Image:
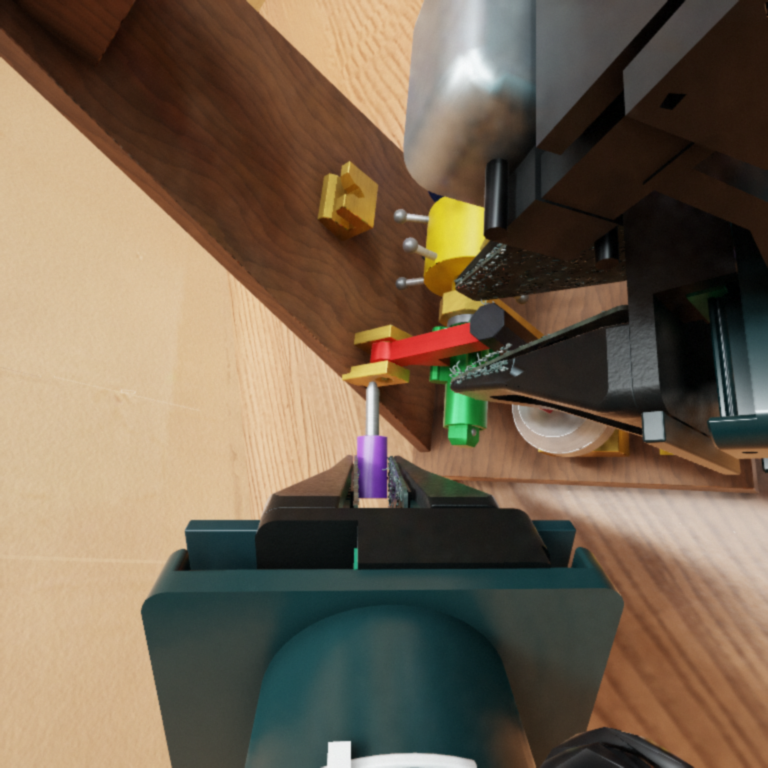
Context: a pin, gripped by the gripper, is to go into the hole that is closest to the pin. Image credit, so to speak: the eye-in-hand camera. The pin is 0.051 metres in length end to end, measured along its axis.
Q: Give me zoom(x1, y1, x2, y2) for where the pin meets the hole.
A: zoom(330, 360, 430, 460)
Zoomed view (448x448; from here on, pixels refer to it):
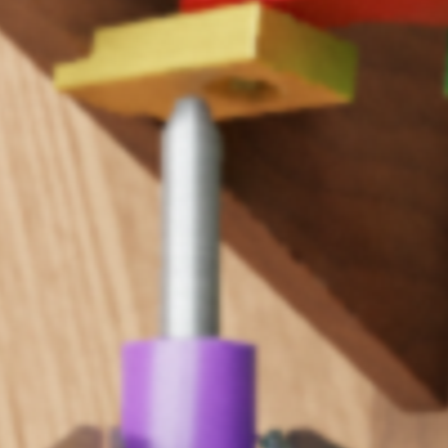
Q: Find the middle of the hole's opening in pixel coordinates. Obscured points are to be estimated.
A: (244, 89)
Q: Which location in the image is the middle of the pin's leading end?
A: (191, 98)
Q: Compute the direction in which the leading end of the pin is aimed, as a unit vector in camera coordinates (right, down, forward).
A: [0.00, -0.97, 0.24]
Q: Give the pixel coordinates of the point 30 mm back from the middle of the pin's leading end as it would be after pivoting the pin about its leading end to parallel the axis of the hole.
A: (161, 396)
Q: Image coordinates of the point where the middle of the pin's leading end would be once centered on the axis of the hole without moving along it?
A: (243, 102)
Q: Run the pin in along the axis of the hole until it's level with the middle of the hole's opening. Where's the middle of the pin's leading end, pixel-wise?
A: (193, 85)
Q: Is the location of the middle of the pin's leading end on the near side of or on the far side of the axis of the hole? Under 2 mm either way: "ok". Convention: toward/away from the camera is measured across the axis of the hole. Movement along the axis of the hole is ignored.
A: ok
